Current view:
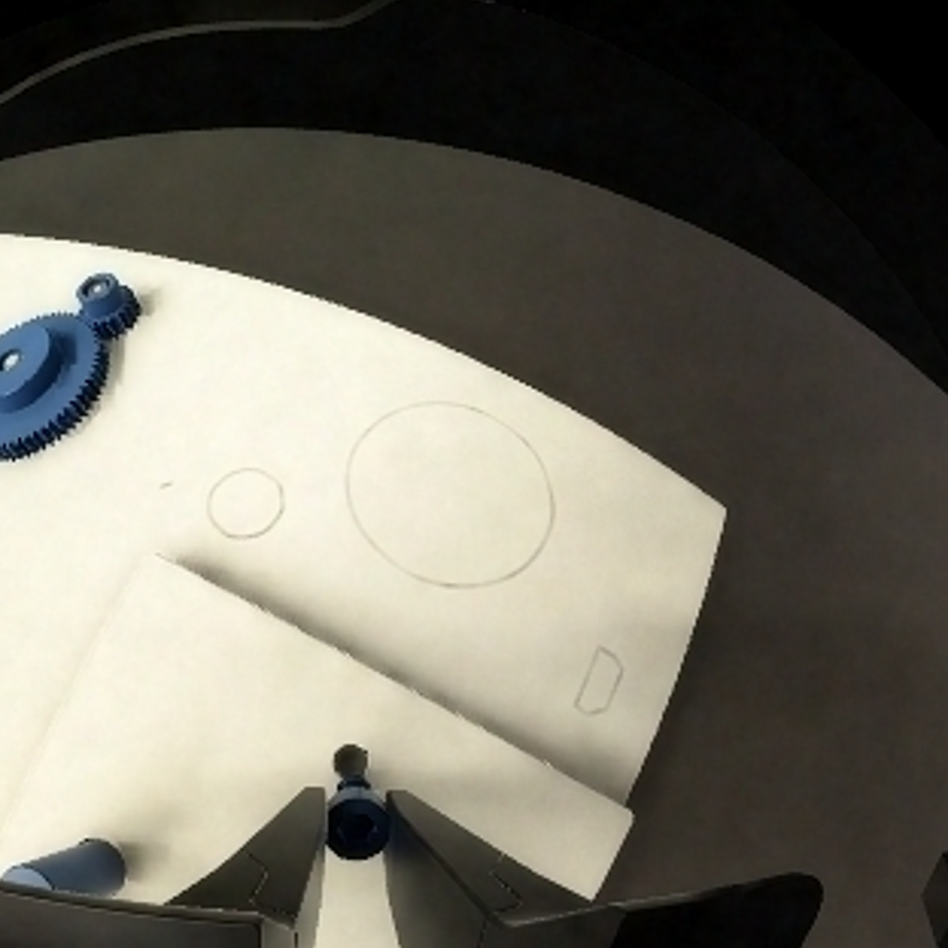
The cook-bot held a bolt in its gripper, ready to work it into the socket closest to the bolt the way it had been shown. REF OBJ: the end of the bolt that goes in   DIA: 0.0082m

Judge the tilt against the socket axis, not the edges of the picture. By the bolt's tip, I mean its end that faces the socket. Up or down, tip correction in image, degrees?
Down 10.6°
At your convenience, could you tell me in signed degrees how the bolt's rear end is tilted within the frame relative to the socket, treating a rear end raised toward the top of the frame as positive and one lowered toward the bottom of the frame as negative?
-10.6°
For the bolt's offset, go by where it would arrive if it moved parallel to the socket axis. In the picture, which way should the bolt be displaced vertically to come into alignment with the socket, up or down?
Up
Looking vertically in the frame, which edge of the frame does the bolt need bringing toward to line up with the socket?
The top edge
